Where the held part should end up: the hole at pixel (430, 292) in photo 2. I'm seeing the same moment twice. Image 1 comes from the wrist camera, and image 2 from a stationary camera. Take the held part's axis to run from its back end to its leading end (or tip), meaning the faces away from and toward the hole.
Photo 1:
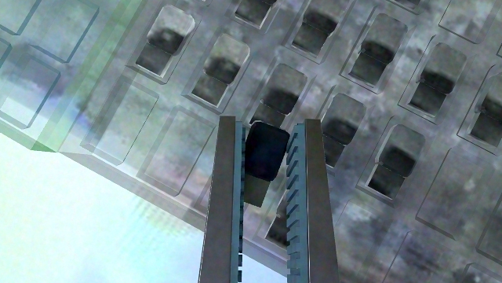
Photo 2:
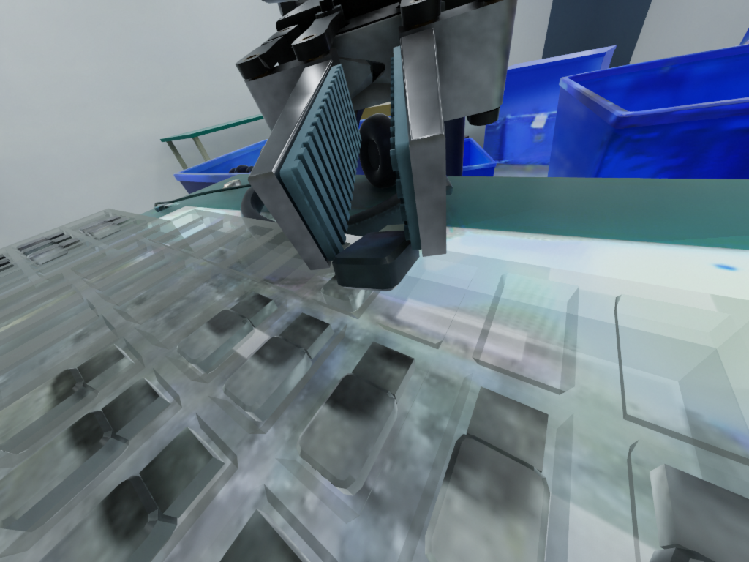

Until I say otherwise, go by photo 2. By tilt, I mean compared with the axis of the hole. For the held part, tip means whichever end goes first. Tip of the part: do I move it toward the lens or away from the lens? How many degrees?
Away from the lens, 12.8°
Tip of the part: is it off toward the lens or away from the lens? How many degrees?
Toward the lens, 12.8°
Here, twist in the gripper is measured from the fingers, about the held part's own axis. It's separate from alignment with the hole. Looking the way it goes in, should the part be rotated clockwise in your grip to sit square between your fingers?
No
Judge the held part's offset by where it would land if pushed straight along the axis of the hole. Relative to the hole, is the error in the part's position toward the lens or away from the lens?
Toward the lens
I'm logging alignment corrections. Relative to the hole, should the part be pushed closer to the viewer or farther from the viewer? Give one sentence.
It should be pushed farther from the viewer.
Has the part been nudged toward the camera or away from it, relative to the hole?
Toward it
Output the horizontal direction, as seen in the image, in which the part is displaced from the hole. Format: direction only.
left
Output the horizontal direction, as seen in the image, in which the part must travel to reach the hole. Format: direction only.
right
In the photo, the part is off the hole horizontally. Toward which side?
The left side
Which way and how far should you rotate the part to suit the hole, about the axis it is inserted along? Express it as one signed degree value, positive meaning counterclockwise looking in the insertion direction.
-8.1°
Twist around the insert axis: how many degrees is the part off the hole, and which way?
8.1°, counterclockwise
